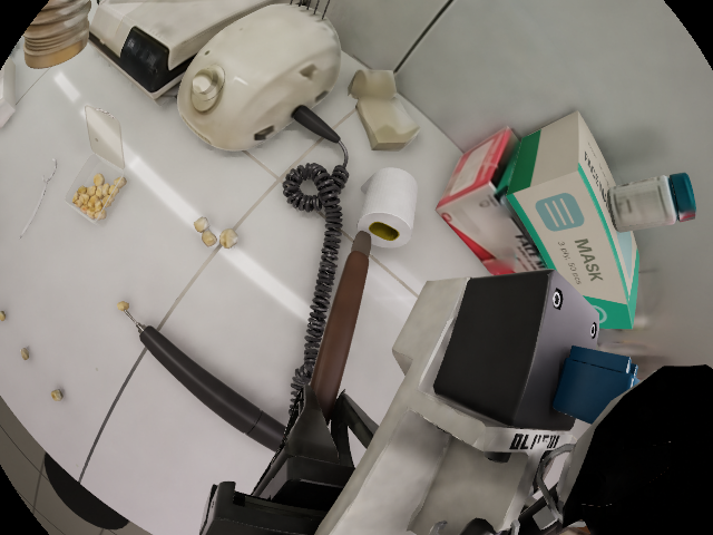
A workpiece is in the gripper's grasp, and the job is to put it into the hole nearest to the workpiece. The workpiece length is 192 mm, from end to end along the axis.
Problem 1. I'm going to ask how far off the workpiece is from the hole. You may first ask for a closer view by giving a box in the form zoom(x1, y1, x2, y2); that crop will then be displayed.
zoom(320, 200, 440, 320)
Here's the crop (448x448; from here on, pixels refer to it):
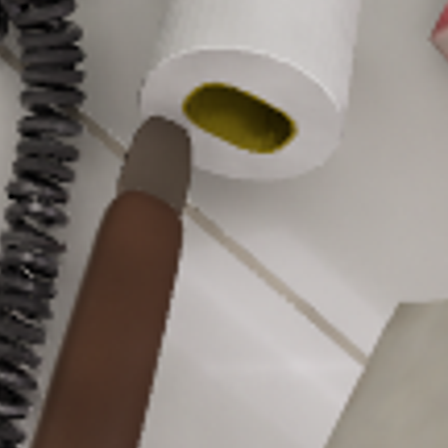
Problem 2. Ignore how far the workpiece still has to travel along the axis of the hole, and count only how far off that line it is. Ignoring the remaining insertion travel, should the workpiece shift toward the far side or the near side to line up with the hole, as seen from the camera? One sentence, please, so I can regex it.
It should shift toward the near side.
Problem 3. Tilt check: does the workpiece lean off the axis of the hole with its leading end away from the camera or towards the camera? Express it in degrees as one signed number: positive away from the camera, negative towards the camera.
2
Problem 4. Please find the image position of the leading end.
(171, 121)
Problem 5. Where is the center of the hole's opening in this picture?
(239, 119)
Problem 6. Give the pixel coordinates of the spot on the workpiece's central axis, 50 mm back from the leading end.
(117, 322)
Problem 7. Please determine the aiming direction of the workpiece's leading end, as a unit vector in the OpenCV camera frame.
[0.22, -0.82, 0.52]
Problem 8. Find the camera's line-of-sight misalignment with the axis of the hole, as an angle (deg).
52 deg
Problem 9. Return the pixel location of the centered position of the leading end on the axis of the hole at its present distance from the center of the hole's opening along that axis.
(238, 123)
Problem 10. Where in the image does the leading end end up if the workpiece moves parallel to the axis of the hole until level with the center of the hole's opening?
(172, 117)
